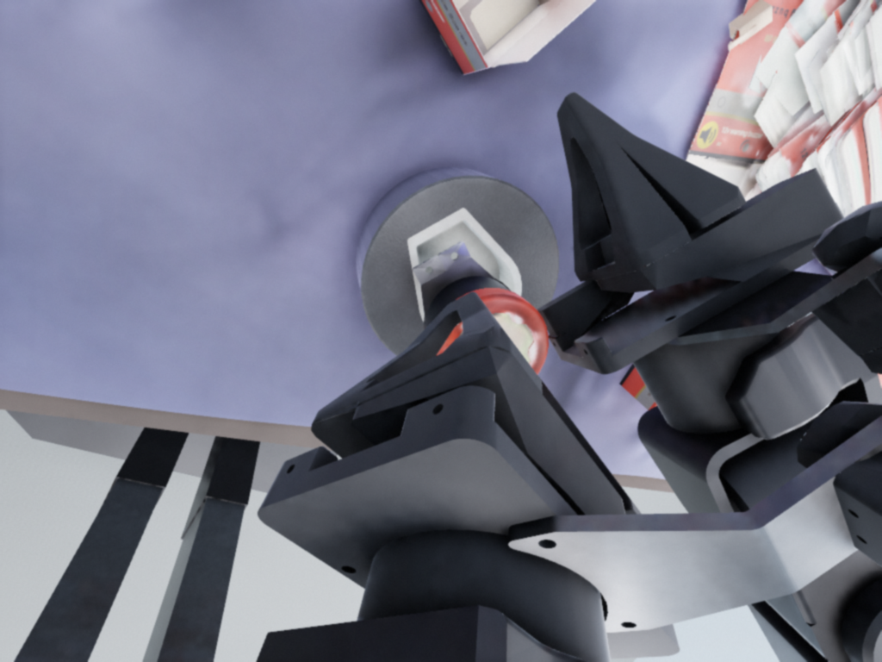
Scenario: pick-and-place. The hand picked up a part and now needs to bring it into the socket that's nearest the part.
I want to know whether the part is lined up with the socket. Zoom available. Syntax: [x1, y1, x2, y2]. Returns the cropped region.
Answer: [370, 160, 590, 380]
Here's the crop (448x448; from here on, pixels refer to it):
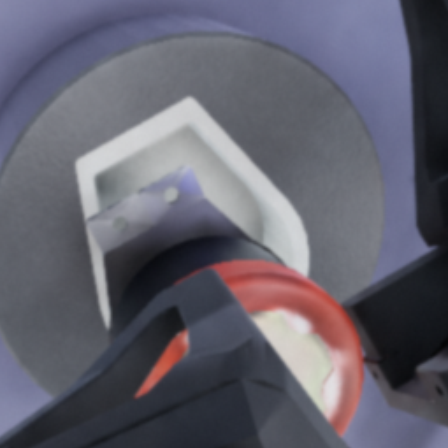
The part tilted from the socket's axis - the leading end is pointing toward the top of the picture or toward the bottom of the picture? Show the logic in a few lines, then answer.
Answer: Leading end at [194, 304]
10 mm back along its center line: [204, 318]
If it were straight, that would be at [206, 321]
The difference has a component of 3.5 px toward the top of the picture
At about 3.71 px/mm, that's 3.5 / 3.71 = 0.9 mm
Its tail end leans asin(0.9 / 10) = 5° that way, so its leading end points toward the bottom of the picture
=> down
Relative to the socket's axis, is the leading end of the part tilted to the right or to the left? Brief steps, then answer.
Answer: Leading end at [194, 304]
10 mm back along its center line: [204, 318]
If it were straight, that would be at [206, 321]
The difference has a component of 2.4 px to the left
At about 3.96 px/mm, that's 2.4 / 3.96 = 0.6 mm
Its tail end leans asin(0.6 / 10) = 3° that way, so its leading end points to the right
=> right
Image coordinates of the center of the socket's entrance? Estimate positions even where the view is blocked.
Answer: [194, 254]
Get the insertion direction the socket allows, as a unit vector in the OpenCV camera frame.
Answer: [-0.24, -0.46, 0.86]
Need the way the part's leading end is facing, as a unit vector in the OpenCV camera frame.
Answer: [-0.18, -0.38, 0.91]
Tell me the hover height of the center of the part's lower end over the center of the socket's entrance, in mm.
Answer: 30.0
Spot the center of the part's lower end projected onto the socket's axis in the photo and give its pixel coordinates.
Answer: [229, 296]
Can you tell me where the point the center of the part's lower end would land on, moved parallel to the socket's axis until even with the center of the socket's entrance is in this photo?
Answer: [163, 260]
